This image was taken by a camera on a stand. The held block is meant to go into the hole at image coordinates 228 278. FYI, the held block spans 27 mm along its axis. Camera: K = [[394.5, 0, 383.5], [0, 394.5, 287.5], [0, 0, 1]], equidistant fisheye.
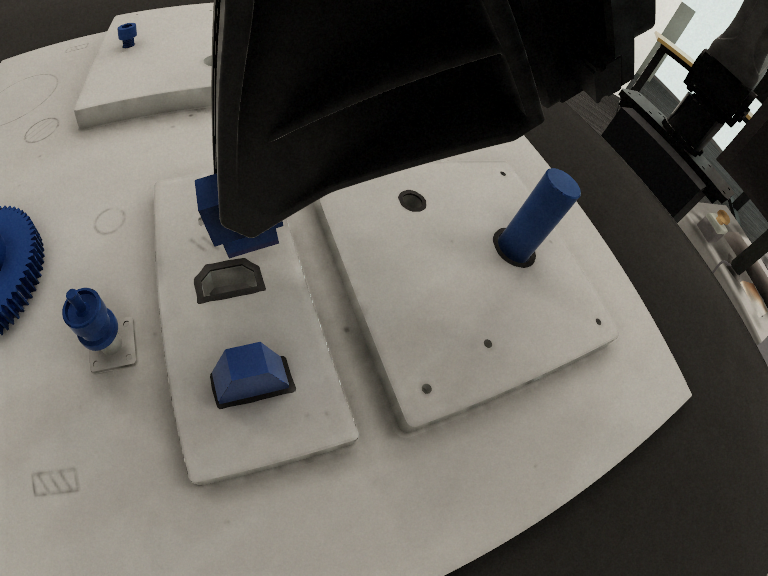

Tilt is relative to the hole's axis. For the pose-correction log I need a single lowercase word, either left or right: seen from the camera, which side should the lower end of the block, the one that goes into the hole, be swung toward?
left
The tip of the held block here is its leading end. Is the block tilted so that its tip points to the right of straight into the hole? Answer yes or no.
yes
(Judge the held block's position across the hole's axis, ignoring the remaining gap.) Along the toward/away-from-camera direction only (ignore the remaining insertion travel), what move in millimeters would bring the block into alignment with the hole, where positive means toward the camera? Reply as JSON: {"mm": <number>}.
{"mm": 4.6}
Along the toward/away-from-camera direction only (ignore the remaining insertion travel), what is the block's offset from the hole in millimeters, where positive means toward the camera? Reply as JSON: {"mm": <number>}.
{"mm": -4.6}
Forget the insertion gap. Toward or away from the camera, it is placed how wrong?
Too far away from the camera
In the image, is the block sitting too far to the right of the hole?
Yes
